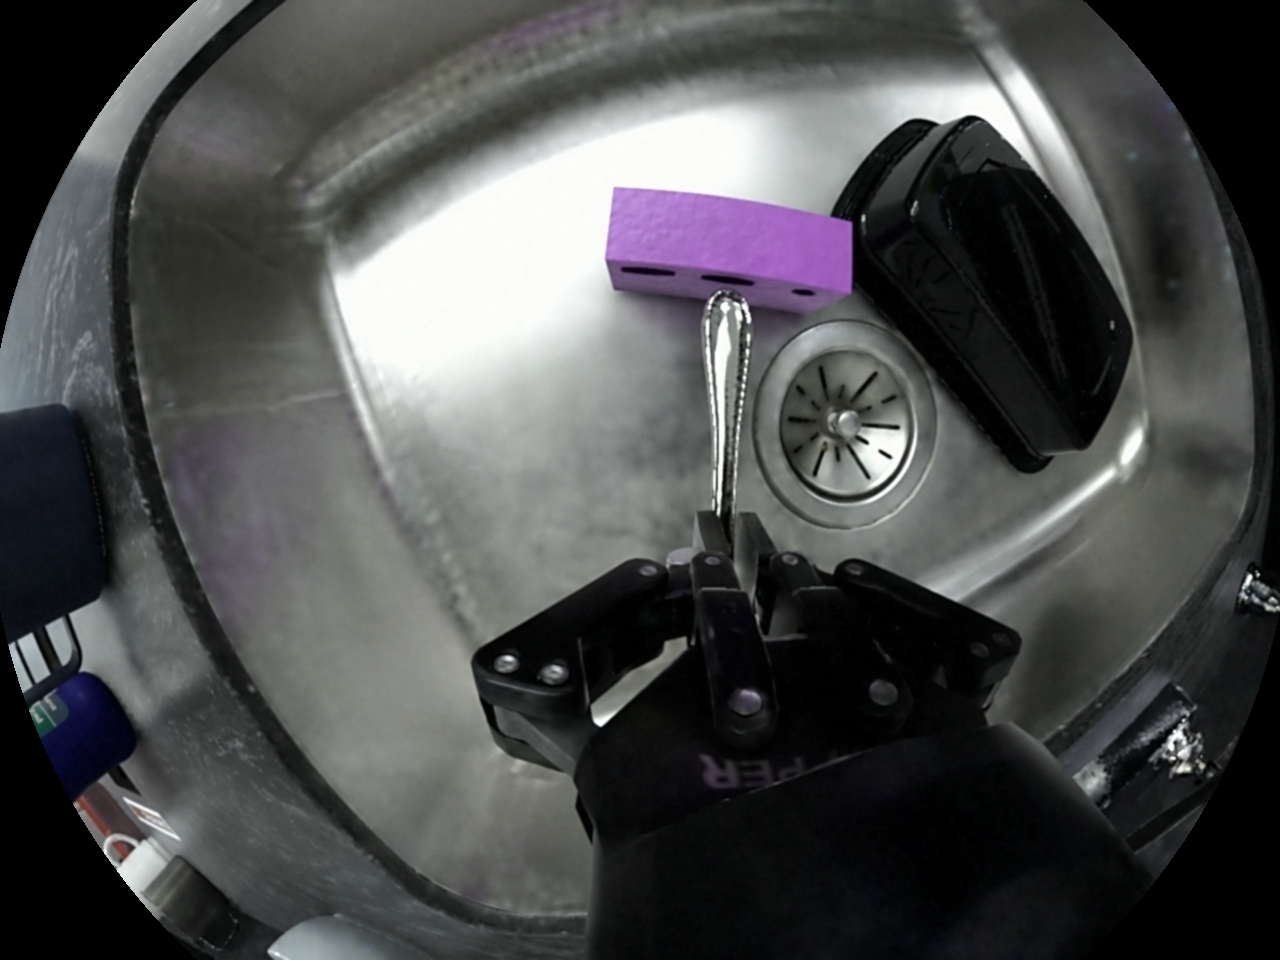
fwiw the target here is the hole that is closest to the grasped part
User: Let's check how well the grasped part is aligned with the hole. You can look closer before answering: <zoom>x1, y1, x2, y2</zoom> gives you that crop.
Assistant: <zoom>650, 240, 870, 460</zoom>
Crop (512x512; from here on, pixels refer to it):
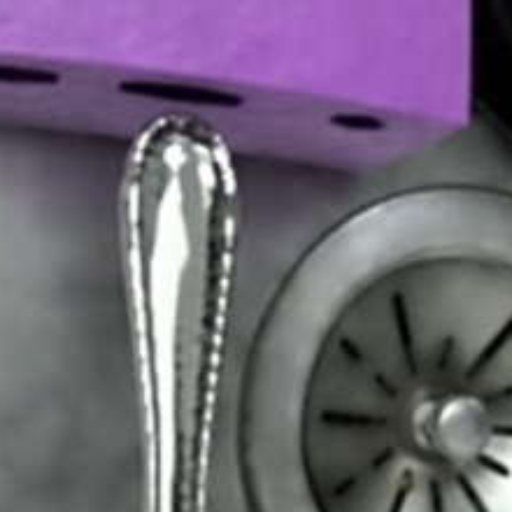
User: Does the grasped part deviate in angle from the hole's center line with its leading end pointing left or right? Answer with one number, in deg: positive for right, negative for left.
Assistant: -4.3
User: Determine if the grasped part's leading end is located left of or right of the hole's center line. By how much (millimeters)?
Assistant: left, 0.3 mm
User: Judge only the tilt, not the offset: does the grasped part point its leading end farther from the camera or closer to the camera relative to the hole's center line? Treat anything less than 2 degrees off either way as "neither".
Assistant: farther
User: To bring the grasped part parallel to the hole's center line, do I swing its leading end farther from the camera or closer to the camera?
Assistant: closer
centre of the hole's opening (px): (182, 93)
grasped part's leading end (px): (178, 117)
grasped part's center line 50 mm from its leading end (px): (178, 391)
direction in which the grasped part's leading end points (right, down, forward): [0.04, -1.00, 0.00]
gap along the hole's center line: 4.6 mm
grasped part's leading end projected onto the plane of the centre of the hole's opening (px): (180, 93)
